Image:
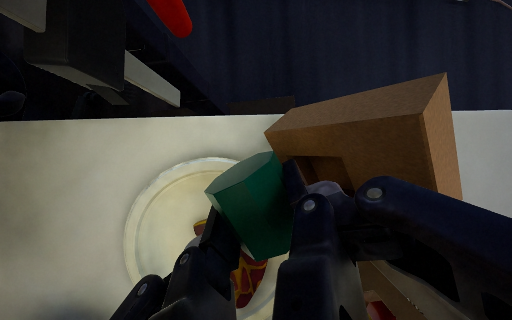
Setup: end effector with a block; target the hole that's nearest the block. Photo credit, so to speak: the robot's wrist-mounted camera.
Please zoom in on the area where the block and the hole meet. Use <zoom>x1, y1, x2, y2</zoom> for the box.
<zoom>190, 70, 420, 300</zoom>
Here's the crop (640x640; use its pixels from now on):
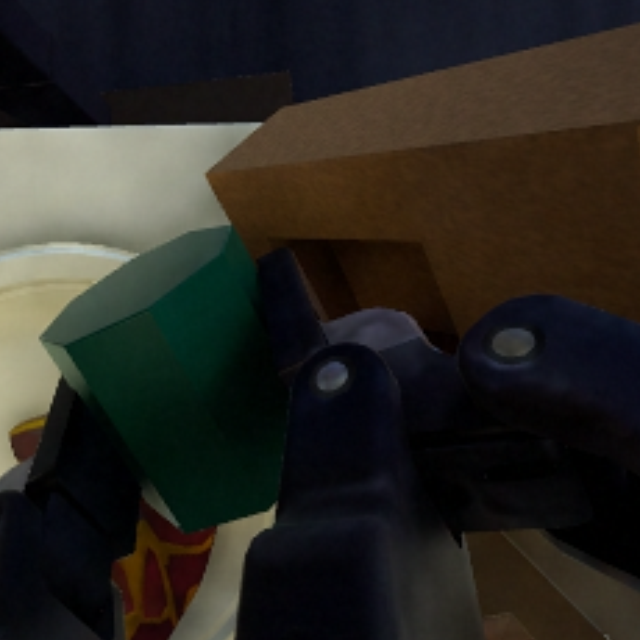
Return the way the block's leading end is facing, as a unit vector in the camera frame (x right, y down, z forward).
[0.73, -0.53, 0.43]
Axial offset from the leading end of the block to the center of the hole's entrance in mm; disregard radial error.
20.1 mm
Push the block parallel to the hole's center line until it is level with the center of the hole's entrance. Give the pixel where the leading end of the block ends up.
[311, 250]
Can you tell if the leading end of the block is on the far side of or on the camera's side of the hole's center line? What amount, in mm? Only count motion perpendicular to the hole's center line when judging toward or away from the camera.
Camera's side, 5.4 mm
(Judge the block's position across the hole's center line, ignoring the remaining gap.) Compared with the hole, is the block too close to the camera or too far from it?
Too close
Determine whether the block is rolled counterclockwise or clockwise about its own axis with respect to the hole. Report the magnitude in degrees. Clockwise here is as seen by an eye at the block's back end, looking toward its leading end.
Counterclockwise, 8 deg
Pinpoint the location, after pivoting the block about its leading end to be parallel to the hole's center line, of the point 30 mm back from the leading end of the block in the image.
[156, 419]
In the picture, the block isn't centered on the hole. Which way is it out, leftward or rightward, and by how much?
Leftward, 18.1 mm
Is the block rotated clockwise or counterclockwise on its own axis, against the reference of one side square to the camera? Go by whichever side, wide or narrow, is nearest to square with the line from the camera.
Clockwise
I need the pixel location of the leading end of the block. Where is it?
[256, 310]
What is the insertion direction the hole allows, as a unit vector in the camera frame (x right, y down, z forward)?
[0.66, -0.61, 0.44]
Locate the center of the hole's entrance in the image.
[368, 314]
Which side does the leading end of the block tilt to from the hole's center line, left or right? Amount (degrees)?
Right, 6 deg
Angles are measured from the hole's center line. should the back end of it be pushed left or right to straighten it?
right
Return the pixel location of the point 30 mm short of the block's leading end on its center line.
[144, 405]
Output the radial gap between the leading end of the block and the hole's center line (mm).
18.9 mm
